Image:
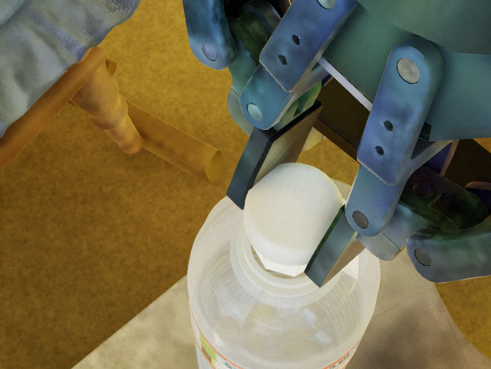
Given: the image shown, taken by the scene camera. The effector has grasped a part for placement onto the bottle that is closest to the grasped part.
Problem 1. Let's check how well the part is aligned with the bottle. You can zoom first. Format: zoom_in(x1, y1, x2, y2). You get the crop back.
zoom_in(220, 130, 360, 270)
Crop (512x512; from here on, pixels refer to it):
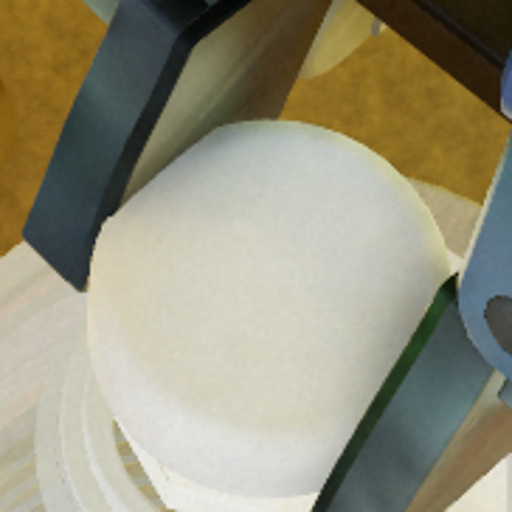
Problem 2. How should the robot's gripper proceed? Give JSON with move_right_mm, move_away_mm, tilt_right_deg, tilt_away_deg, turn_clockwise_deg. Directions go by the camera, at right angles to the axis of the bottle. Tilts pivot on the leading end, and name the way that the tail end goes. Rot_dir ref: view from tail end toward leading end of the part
{"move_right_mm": -0.1, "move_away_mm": -0.1, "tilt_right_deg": 2, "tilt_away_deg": 0, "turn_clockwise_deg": 0}
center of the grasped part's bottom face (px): [267, 326]
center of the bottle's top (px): [258, 376]
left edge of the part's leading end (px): [89, 296]
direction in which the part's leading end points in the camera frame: [0.01, 0.33, 0.94]
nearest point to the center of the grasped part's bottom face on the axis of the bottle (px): [266, 327]
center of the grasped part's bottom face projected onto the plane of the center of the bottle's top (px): [259, 374]
